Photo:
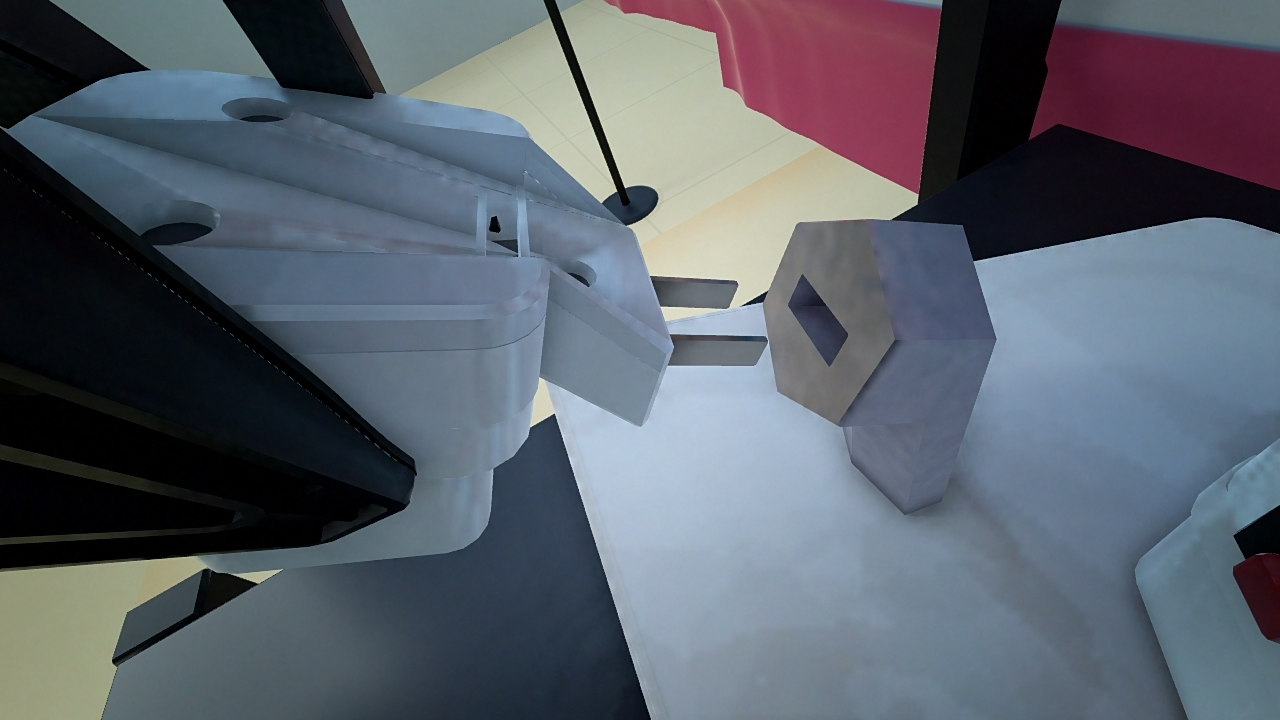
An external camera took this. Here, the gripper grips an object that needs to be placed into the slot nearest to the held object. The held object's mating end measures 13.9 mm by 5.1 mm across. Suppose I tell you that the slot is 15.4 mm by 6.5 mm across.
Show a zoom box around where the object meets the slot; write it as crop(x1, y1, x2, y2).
crop(370, 40, 920, 590)
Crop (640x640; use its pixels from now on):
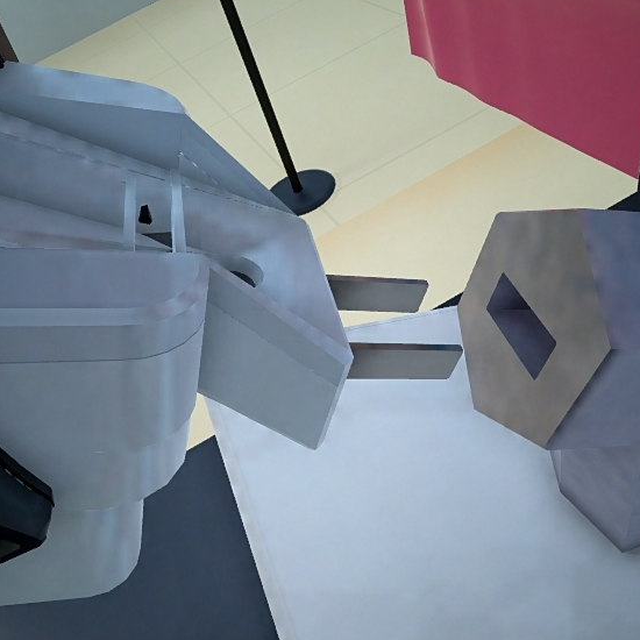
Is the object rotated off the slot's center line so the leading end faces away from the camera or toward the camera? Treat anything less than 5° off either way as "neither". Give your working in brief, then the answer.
Leading end at [437, 327]
50 mm back along its center line: [10, 314]
If it were straight, that would be at [13, 326]
The difference has a component of 2.2 px toward the camera
At about 2.23 px/mm, that's 2.2 / 2.23 = 1.0 mm
Its back end leans asin(1.0 / 50) = 1° that way, so its leading end points away from the camera
Final answer: neither
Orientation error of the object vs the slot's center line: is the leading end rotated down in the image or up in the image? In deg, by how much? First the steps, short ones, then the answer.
Leading end at [437, 327]
50 mm back along its center line: [10, 314]
If it were straight, that would be at [13, 326]
The difference has a component of 11.2 px up in the image
At about 9.49 px/mm, that's 11.2 / 9.49 = 1.2 mm
Its back end leans asin(1.2 / 50) = 1° that way, so its leading end points down in the image
Final answer: down, 1°
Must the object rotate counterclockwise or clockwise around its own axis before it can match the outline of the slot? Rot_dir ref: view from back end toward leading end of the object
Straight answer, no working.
counterclockwise
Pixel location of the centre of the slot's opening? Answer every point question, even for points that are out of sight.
[518, 324]
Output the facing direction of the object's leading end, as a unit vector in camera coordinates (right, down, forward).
[0.96, 0.00, 0.29]
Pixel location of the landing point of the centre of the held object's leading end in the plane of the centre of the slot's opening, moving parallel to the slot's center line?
[516, 327]
